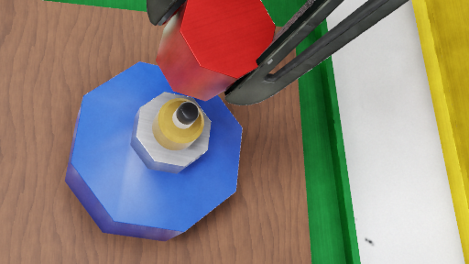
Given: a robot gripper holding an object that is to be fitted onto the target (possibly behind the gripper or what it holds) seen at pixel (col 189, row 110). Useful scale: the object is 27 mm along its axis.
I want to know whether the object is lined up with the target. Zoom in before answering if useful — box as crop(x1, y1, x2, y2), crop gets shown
crop(110, 0, 270, 160)
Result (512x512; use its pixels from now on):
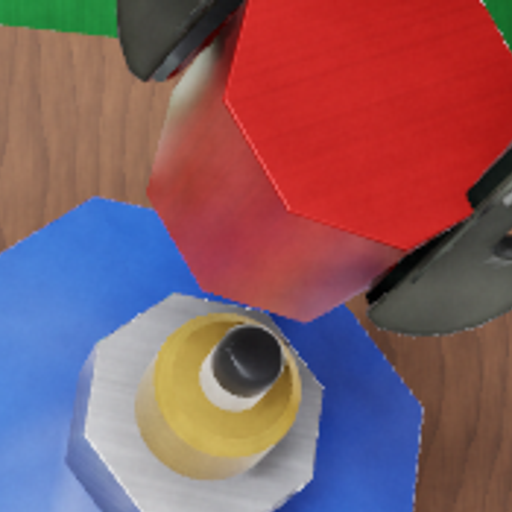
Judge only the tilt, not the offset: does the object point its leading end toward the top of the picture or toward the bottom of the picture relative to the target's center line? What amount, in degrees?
6° up
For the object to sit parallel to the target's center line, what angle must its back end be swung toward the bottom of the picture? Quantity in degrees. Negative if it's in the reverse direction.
-6
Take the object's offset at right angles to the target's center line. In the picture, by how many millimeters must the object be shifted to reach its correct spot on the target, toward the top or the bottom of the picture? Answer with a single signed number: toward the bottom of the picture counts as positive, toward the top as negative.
+9 mm
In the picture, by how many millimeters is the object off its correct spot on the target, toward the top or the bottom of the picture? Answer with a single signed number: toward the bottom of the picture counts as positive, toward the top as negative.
-9 mm
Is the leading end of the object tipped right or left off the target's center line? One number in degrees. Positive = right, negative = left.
-1
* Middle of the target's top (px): (254, 353)
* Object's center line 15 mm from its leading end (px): (334, 136)
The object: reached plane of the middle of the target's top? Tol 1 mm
No
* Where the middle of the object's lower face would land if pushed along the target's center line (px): (225, 267)
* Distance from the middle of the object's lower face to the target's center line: 9 mm
